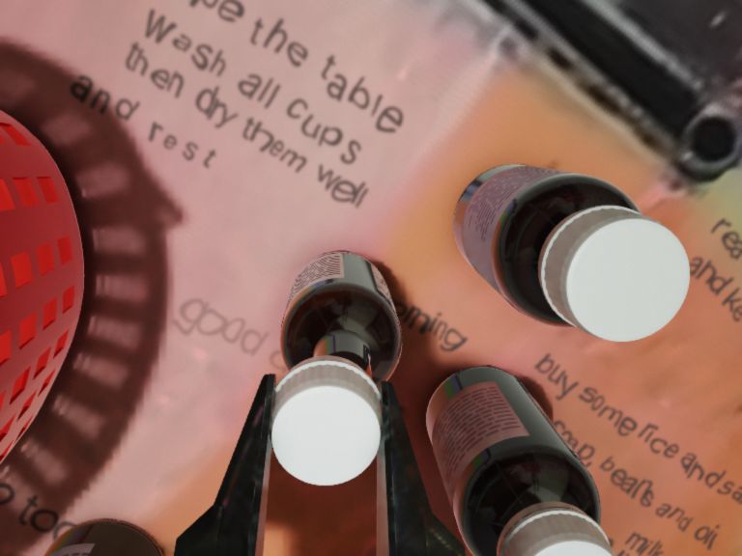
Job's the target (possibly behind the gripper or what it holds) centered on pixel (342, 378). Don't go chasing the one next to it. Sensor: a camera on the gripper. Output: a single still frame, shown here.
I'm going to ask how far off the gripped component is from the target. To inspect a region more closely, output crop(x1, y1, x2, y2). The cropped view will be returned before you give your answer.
crop(220, 260, 430, 470)
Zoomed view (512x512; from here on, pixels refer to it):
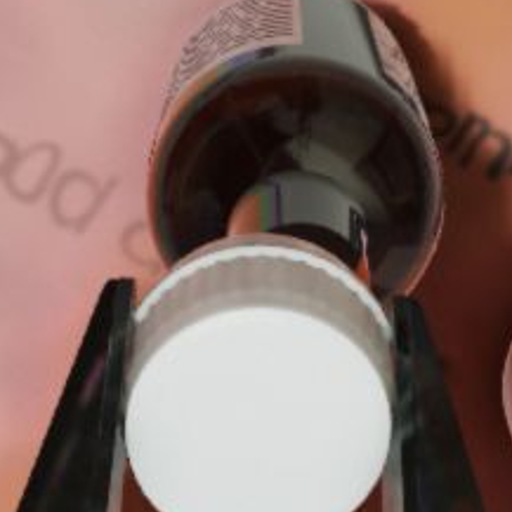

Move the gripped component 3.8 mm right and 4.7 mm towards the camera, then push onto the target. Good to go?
No. That move goes the wrong way. Move the gripped component 3.8 mm right and 4.7 mm away from the camera. Then slide it straight on.
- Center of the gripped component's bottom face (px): [259, 348]
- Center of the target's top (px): [299, 289]
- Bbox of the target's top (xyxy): [228, 222, 370, 355]
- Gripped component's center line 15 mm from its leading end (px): [258, 430]
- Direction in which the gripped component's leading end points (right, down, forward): [-0.06, -0.23, 0.97]
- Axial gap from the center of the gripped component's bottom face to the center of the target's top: 25.2 mm
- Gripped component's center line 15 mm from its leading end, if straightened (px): [257, 428]
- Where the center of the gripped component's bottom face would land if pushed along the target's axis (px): [261, 246]
